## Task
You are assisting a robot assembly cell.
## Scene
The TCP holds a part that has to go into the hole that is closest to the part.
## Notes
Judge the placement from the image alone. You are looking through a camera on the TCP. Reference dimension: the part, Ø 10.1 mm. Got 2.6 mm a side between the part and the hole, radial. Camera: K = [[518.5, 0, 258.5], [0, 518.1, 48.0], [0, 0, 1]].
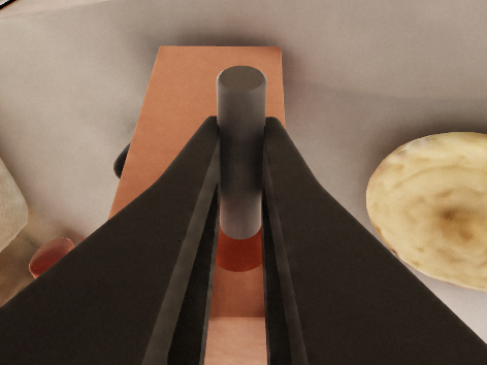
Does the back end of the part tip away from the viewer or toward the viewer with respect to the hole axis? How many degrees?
Away, 2°

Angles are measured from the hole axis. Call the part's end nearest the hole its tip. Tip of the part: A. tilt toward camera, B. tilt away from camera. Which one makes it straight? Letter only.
B

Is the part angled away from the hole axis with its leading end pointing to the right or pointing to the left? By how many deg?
Left, 1°

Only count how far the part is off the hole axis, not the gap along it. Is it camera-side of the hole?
No.

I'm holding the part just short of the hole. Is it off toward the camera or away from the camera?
It's off away from the camera.
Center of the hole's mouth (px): (239, 243)
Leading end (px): (240, 226)
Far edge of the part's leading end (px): (240, 209)
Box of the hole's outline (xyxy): [208, 217, 270, 272]
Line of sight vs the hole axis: 36°
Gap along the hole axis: 3.5 mm
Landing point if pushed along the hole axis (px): (240, 235)
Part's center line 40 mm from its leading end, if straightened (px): (237, 99)
